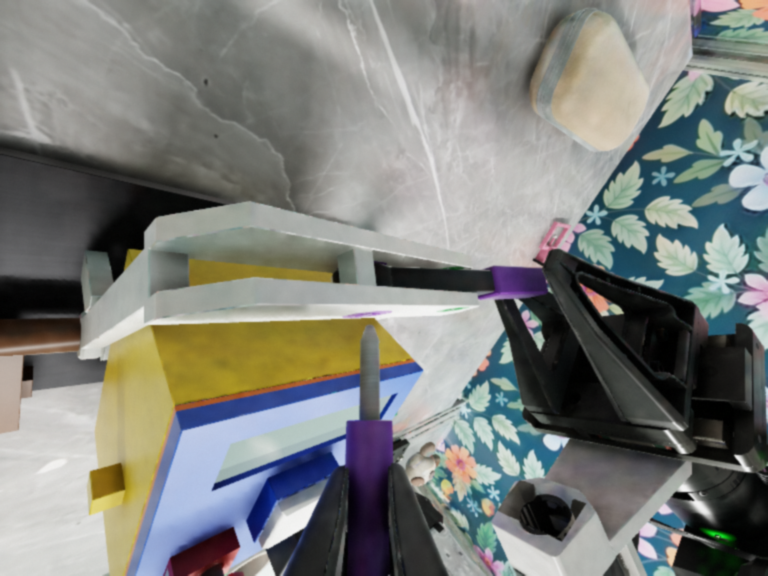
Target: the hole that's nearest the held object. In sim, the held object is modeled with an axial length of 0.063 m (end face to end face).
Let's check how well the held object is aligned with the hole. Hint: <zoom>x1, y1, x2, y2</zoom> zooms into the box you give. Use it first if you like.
<zoom>290, 300, 420, 430</zoom>
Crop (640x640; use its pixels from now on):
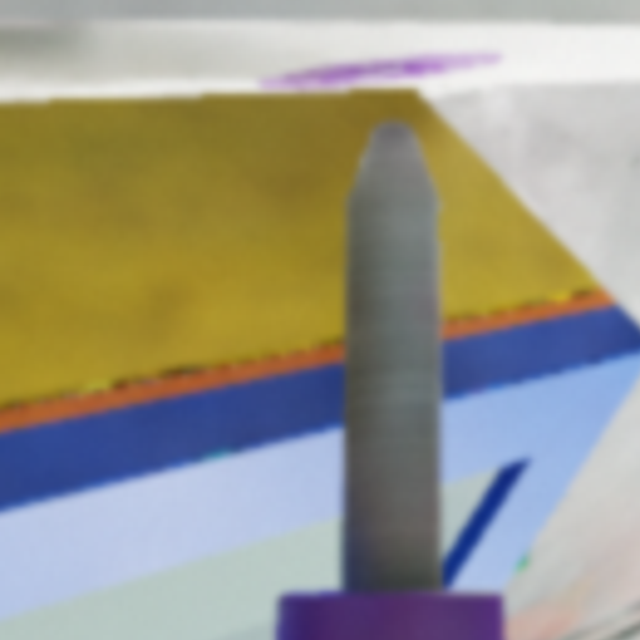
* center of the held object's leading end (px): (393, 124)
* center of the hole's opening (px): (382, 71)
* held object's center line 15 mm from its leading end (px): (392, 361)
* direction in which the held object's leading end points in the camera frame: [-0.01, -0.93, 0.36]
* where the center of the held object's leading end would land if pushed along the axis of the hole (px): (386, 62)
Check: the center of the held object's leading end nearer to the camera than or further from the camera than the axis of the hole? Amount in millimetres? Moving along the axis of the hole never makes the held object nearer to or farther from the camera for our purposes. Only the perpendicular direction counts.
Can't tell exactly from this view: somewhere between 18.0 mm nearer and 3.0 mm nearer. I'd look again from closer, or from another side.
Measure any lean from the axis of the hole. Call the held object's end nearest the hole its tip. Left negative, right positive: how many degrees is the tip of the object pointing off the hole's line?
7°
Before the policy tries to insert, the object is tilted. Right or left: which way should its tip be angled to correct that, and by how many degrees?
Left, 7 degrees
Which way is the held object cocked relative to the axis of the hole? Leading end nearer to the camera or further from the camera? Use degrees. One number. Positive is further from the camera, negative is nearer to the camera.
11
